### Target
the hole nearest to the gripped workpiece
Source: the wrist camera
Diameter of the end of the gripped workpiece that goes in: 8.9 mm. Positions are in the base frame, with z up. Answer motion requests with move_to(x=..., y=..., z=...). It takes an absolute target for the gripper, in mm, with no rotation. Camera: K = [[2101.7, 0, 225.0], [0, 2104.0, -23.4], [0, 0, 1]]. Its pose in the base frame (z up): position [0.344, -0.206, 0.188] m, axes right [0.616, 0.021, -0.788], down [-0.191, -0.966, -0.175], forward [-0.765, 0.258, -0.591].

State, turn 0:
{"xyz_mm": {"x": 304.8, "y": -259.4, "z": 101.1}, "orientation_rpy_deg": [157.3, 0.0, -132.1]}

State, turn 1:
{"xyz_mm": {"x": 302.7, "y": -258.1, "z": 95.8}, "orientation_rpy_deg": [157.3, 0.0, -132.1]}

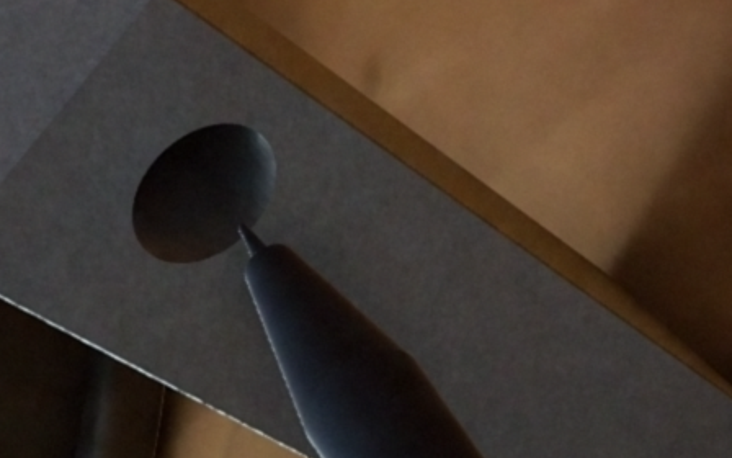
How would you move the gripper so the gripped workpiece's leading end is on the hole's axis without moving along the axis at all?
move_to(x=300.8, y=-260.6, z=91.5)
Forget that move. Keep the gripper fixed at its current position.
move_to(x=302.7, y=-258.1, z=95.8)
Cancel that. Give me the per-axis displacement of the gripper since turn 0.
{"x": -2.1, "y": 1.3, "z": -5.3}
